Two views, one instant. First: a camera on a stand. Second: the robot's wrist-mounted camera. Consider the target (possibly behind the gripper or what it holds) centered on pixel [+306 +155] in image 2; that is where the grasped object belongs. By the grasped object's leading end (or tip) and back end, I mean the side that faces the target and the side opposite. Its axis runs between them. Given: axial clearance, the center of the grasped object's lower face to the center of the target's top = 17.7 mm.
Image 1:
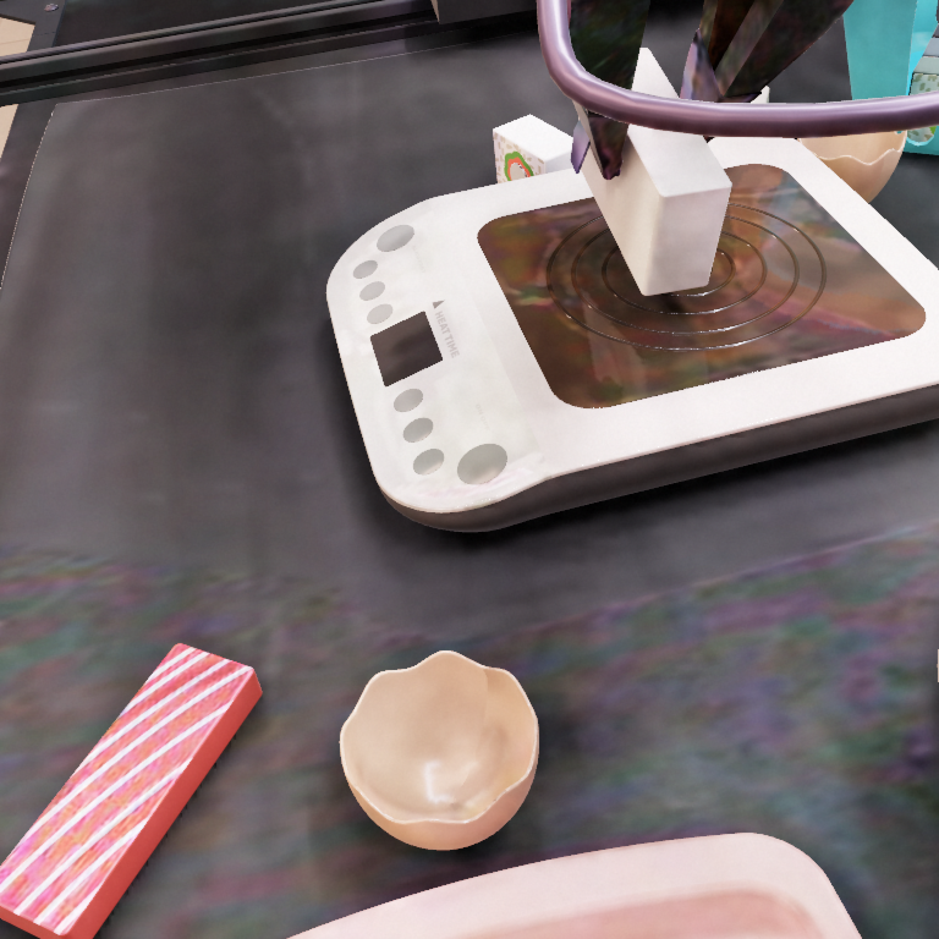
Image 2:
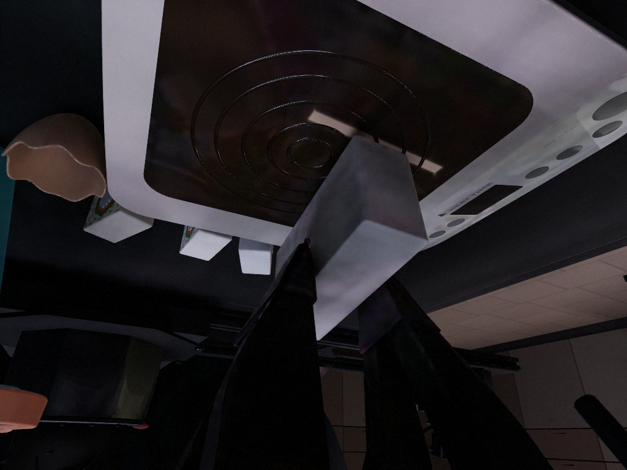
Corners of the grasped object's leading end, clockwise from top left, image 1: (573, 155), (632, 147), (709, 286), (642, 297)
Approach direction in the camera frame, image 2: [0.02, -0.88, 0.47]
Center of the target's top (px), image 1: (686, 265)
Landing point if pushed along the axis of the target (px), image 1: (637, 266)
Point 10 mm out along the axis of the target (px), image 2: (305, 176)

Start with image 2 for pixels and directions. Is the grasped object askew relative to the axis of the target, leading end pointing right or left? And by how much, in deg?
Left, 1°
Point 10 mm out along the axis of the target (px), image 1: (687, 237)
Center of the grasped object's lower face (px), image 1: (637, 217)
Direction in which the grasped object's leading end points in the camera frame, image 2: [0.00, -0.77, 0.64]
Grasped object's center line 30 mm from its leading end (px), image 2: (336, 276)

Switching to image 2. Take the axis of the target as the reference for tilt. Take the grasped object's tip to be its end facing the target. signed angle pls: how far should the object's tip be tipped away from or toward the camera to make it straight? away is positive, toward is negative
-12°

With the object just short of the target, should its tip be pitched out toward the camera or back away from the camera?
Out toward the camera
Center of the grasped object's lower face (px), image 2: (333, 211)
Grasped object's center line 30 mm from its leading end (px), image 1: (651, 135)
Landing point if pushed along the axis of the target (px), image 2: (333, 173)

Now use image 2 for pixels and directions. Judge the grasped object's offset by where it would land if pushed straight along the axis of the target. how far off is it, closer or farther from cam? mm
farther, 11 mm

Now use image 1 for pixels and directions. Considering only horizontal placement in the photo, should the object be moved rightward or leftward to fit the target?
It should be moved rightward.

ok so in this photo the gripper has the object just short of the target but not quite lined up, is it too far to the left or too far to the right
too far to the left
